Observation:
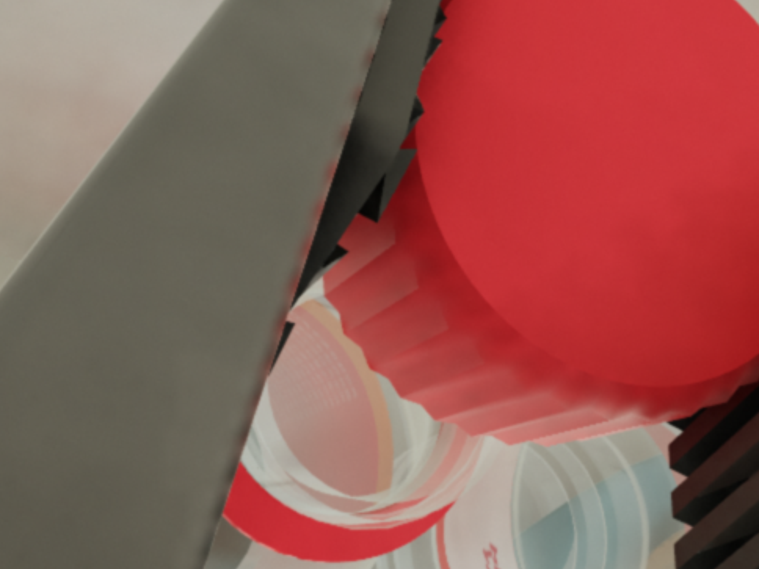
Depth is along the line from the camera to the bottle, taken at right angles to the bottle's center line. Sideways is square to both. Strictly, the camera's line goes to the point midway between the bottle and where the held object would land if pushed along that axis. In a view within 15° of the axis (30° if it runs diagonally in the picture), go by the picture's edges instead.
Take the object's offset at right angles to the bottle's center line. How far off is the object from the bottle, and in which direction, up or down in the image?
6.0 mm up
